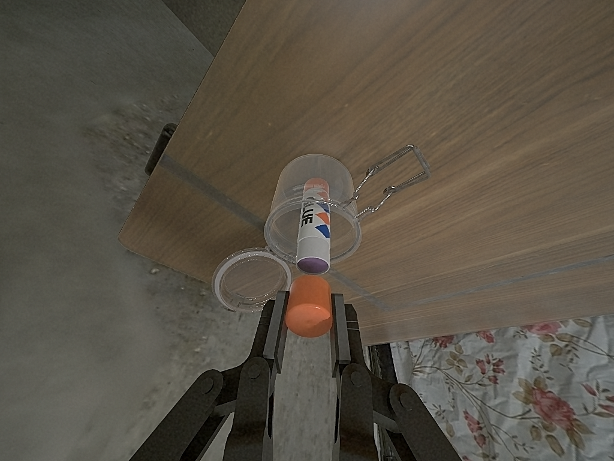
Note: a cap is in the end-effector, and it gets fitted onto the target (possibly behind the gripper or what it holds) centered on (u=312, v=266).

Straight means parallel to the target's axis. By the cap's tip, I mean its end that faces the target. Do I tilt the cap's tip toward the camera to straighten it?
Yes.

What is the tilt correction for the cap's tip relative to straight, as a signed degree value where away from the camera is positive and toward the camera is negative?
-22°
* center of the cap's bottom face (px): [310, 291]
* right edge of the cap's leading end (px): [330, 292]
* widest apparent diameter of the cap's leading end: 41 px
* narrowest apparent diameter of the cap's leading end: 31 px
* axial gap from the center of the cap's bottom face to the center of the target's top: 19 mm
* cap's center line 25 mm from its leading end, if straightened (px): [308, 331]
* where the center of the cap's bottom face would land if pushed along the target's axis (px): [311, 266]
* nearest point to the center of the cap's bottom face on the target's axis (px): [311, 291]
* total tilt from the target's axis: 22 degrees
